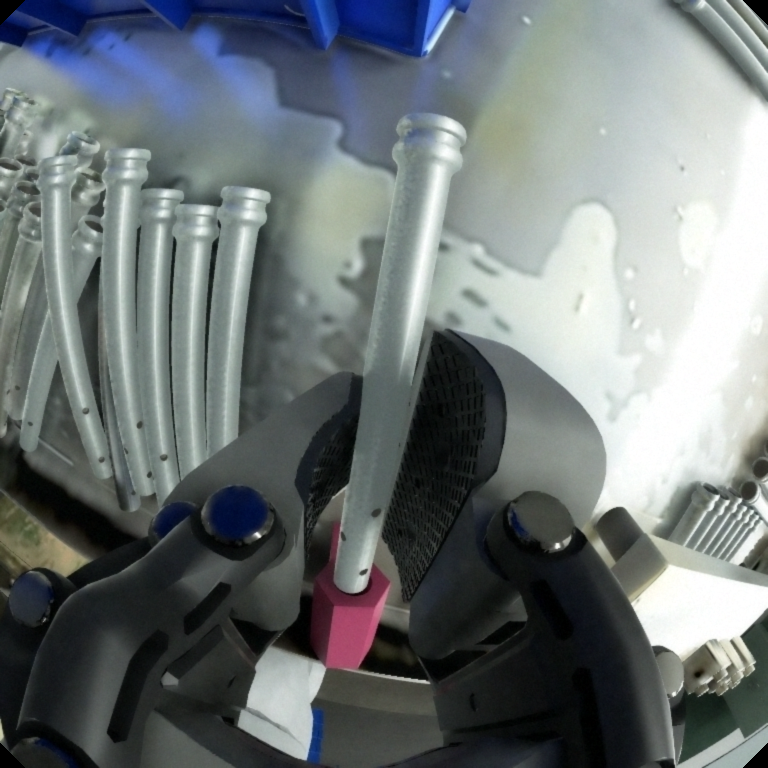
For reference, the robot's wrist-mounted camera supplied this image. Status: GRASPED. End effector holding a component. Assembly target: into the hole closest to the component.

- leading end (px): [350, 580]
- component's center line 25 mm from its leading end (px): [360, 527]
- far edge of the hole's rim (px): [355, 566]
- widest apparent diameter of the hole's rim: 39 px
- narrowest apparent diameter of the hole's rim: 29 px
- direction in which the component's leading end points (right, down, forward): [-0.17, 0.93, 0.34]
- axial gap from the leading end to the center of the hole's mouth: 2.3 mm
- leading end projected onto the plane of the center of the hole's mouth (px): [349, 585]
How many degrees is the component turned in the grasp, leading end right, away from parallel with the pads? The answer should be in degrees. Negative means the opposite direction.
-1
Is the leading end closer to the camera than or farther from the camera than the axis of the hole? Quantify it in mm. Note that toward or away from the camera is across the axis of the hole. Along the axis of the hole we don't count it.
2.1 mm closer
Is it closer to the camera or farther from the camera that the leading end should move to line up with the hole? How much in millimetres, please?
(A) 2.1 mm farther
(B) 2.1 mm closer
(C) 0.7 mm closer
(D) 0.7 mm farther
A
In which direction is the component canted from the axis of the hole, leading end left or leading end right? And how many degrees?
0 degrees
